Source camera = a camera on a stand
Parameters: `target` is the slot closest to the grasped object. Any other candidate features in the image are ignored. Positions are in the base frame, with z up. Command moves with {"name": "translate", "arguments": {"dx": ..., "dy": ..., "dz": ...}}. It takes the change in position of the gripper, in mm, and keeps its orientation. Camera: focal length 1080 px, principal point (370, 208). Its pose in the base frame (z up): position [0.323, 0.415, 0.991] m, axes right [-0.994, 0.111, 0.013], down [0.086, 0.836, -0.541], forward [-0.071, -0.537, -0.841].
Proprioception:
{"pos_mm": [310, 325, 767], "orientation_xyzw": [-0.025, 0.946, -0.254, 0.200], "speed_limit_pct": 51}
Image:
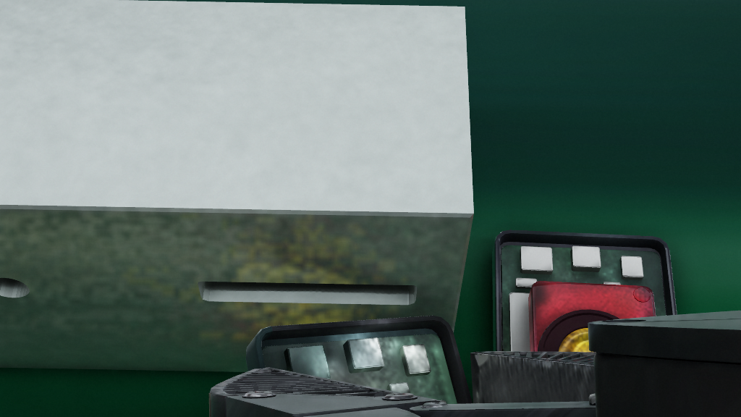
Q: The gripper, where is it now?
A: [310, 325, 767]
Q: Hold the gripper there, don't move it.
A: {"name": "translate", "arguments": {"dx": 0, "dy": 0, "dz": 0}}
